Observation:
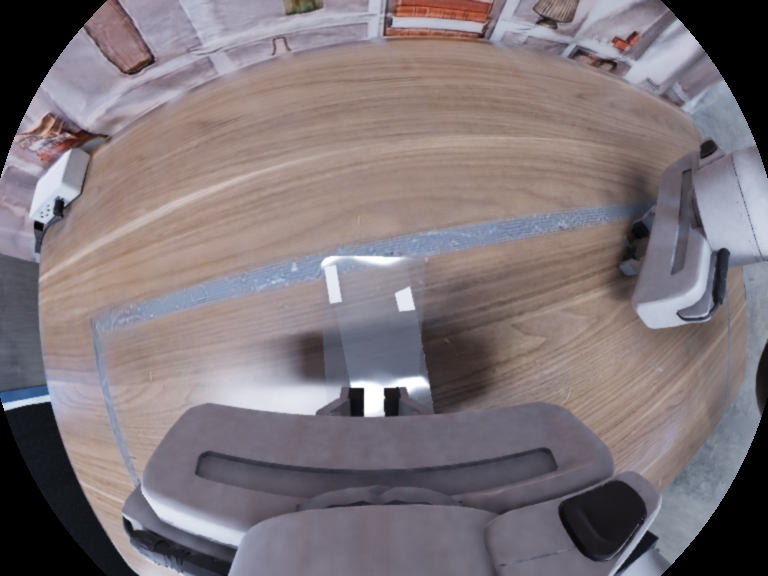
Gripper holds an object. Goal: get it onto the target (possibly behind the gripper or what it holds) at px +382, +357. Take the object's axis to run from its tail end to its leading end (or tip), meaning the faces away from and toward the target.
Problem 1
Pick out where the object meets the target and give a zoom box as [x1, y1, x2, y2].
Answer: [200, 120, 650, 570]
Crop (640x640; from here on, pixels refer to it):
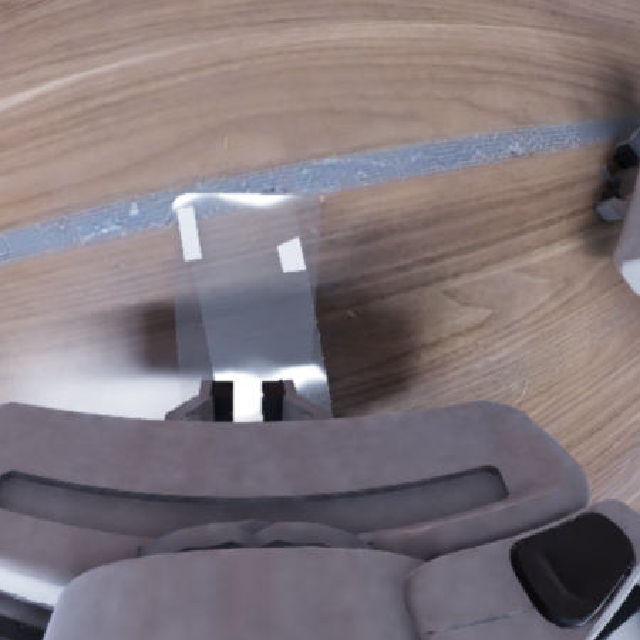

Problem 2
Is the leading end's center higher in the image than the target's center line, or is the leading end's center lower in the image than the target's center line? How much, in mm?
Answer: lower, 7.3 mm

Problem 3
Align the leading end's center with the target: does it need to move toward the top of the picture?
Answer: yes

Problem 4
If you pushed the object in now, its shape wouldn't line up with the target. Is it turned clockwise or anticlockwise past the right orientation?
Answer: It's turned clockwise past it.

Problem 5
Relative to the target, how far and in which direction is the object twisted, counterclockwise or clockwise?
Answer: It's twisted 11° clockwise.

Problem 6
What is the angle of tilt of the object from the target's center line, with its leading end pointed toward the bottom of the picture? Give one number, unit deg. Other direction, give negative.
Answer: -16

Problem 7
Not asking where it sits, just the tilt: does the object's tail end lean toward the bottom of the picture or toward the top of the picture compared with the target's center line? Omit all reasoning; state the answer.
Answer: down

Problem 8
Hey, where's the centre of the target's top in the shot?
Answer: [259, 338]

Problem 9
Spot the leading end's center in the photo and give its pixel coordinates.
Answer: [244, 365]

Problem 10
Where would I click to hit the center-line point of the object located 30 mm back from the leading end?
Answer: [244, 402]

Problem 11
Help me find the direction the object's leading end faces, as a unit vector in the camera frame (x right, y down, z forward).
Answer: [-0.04, -0.18, 0.98]

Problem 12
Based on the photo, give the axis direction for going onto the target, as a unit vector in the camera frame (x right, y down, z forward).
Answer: [-0.04, 0.10, 0.99]

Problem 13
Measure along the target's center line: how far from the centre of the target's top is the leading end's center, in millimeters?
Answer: Hard to tell when looking along the axis: roughly 31 to 53 mm. A side view would help.

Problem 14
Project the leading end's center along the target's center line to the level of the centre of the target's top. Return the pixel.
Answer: [244, 351]
